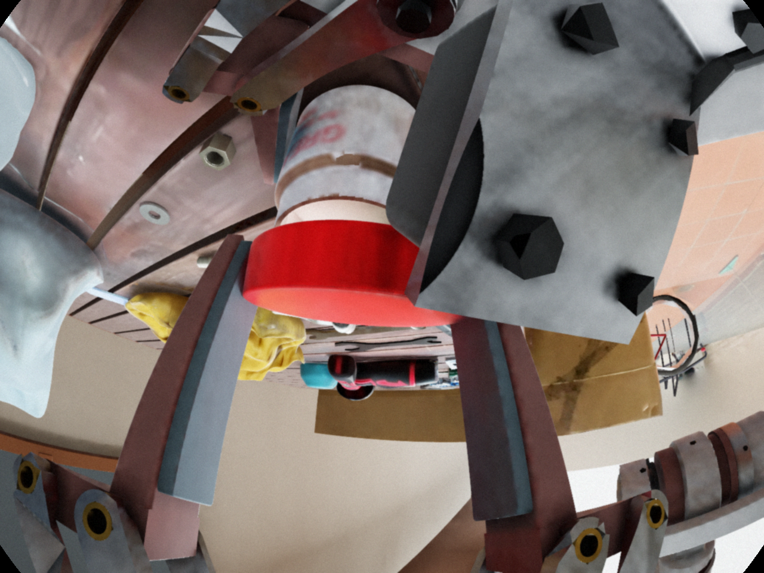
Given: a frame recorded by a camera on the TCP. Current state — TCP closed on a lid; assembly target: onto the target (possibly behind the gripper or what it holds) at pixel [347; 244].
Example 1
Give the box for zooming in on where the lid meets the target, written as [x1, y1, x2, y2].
[180, 0, 620, 440]
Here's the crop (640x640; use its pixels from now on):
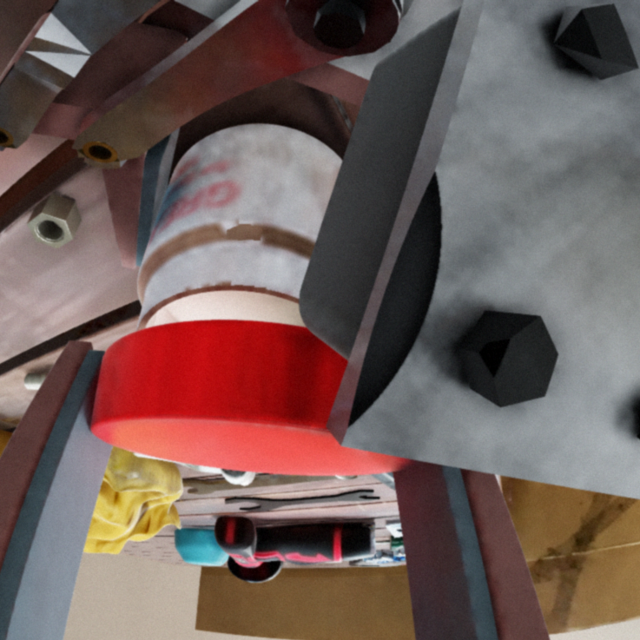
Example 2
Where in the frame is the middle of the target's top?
(242, 356)
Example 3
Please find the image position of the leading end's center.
(261, 386)
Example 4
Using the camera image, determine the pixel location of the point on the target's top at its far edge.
(240, 403)
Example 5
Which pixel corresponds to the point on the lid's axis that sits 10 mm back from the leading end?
(256, 441)
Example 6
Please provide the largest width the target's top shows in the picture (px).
218 px
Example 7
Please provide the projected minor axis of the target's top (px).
116 px
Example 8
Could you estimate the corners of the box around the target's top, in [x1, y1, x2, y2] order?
[135, 285, 352, 403]
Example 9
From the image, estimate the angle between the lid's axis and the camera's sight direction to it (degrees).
73°
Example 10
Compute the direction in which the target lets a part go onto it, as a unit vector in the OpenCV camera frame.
[0.04, -0.91, 0.41]
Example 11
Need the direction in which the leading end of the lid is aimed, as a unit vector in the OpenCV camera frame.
[0.07, -0.97, 0.23]
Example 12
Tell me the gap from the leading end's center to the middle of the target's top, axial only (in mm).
18 mm
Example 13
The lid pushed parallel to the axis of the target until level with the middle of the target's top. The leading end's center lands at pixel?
(268, 305)
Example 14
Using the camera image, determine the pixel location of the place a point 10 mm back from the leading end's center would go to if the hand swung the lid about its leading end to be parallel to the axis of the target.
(257, 438)
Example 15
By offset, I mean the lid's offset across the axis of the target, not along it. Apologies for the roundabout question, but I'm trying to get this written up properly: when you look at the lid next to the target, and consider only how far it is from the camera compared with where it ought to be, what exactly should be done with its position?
Move it farther from the camera
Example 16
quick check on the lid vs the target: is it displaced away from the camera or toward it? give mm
toward the camera, 20 mm
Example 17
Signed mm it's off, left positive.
-4 mm
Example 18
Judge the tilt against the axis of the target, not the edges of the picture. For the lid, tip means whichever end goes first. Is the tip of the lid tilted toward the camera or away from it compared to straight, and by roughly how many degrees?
Toward the camera, 11°
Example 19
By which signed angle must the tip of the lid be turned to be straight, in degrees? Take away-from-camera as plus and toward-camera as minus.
+11°
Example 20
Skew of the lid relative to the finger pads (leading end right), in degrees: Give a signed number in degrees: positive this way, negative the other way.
0
